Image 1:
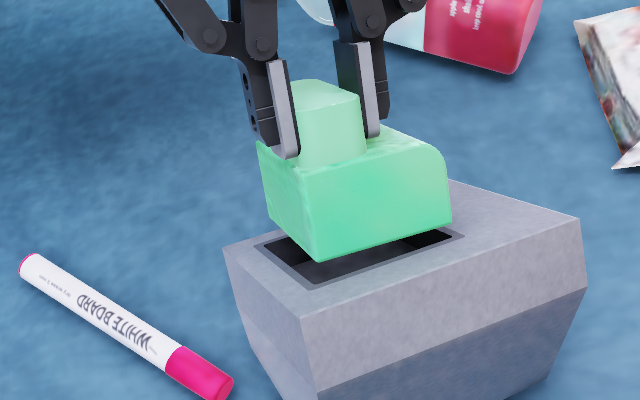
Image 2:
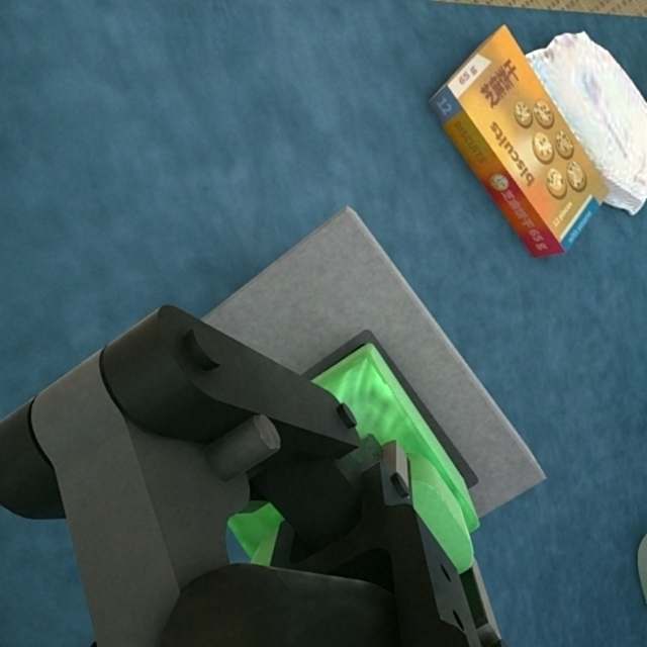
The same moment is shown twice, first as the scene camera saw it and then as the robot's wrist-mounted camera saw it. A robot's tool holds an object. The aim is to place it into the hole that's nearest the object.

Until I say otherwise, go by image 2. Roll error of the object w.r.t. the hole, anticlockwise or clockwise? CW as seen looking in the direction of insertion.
clockwise

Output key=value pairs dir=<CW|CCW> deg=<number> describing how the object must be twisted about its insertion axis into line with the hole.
dir=CCW deg=2.0

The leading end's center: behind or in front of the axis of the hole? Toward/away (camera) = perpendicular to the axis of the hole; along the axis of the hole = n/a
in front

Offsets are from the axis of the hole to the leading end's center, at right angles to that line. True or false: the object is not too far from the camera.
True

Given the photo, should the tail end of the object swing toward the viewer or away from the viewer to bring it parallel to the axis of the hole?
away

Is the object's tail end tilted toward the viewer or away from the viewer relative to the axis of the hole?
toward

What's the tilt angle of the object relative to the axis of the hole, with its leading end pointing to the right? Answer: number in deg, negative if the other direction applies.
-1.1
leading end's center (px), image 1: (355, 221)
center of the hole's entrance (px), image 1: (352, 241)
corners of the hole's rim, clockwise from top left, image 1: (262, 245), (382, 206), (454, 236), (314, 285)
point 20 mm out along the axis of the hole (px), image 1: (343, 198)
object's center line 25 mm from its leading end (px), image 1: (347, 166)
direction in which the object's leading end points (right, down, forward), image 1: [0.15, 0.93, 0.32]
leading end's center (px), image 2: (343, 457)
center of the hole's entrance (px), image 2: (342, 458)
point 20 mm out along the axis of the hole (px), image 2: (334, 479)
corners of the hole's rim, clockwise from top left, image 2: (227, 438), (364, 341), (465, 479), (321, 566)
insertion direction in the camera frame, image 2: [0.17, -0.12, 0.98]
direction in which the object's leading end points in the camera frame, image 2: [0.13, -0.06, 0.99]
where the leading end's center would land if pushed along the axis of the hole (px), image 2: (346, 448)
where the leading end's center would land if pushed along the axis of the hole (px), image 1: (360, 241)

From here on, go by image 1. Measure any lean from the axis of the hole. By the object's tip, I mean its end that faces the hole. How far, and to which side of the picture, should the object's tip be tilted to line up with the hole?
3.0° to the right

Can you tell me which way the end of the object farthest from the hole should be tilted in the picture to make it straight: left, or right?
Left
